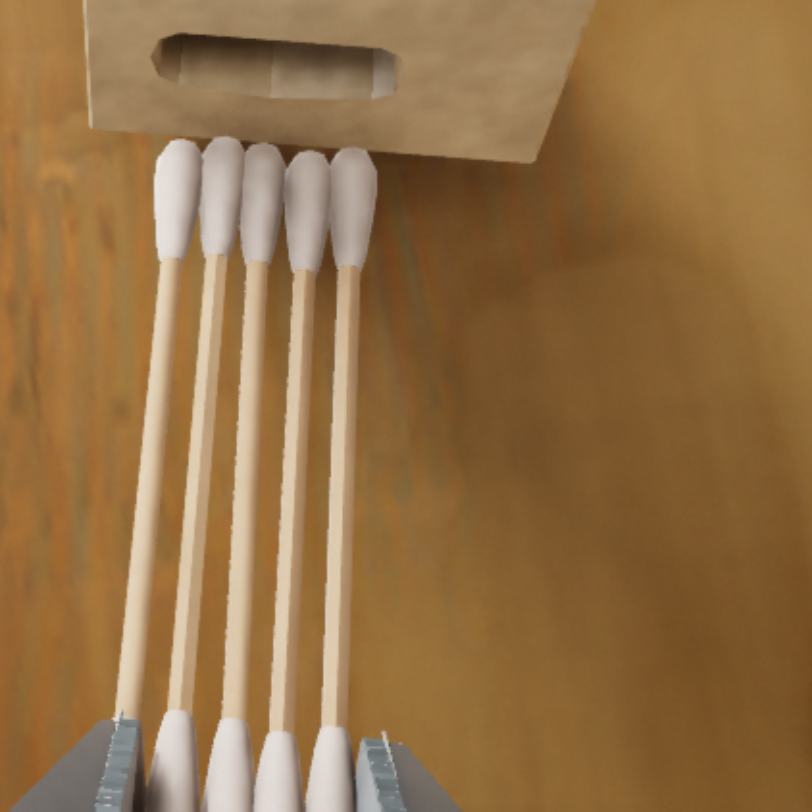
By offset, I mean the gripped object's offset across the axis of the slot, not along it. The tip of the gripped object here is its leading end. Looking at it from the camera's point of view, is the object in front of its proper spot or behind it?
behind
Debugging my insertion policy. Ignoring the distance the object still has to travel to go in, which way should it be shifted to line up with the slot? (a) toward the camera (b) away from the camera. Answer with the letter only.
a
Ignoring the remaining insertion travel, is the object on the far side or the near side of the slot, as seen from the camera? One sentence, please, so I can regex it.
It is on the far side.
